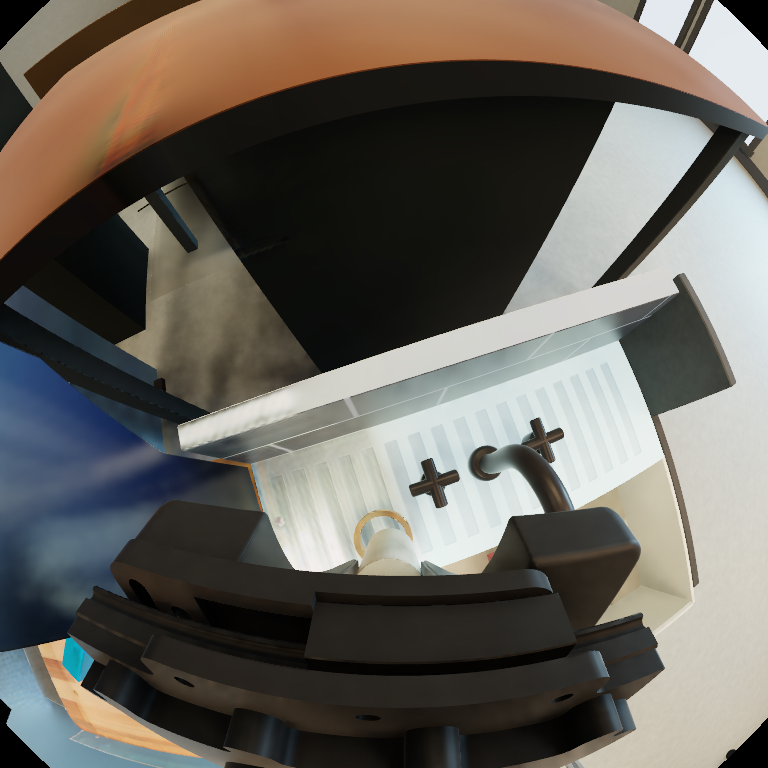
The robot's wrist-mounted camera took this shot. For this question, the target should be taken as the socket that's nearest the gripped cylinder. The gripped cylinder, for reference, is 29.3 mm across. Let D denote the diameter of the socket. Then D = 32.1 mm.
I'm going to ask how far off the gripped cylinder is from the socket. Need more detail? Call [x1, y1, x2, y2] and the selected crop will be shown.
[340, 500, 440, 600]
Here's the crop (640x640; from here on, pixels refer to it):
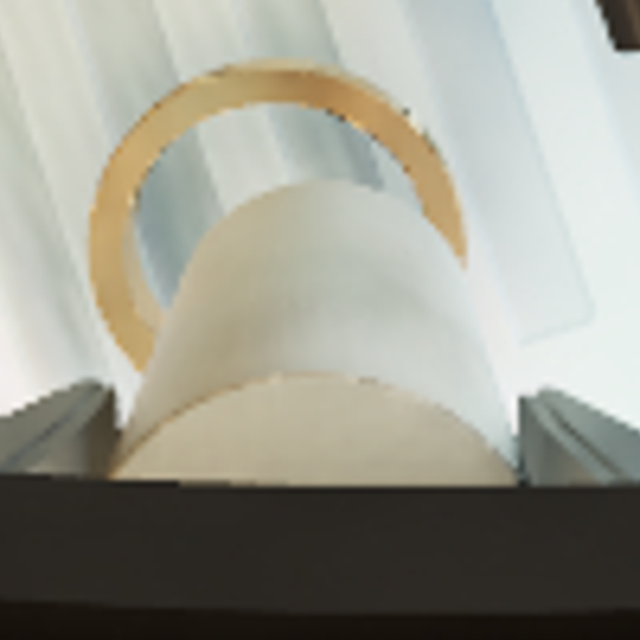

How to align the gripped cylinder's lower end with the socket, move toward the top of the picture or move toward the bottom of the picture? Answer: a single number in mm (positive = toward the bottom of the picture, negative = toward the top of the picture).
-4.5

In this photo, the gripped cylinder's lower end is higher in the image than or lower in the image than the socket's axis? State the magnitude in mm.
Lower, 4.5 mm

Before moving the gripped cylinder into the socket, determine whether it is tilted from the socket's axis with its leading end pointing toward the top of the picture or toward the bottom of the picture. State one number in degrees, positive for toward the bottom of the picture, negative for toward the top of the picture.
-1

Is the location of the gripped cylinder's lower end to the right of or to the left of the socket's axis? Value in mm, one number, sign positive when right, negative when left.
5.1

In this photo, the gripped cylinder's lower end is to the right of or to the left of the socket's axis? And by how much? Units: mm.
Right, 5.1 mm
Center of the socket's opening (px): [275, 251]
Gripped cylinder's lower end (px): [322, 320]
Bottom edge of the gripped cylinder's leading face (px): [322, 458]
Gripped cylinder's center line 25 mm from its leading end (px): [321, 375]
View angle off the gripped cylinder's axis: 12 degrees
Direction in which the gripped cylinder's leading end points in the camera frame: [0.02, 0.27, 0.96]

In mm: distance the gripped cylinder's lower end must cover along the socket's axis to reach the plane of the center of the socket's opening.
Can't tell exactly when looking along the axis: probably 0 to 23 mm. A side view would help.
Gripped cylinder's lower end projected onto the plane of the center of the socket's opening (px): [324, 292]
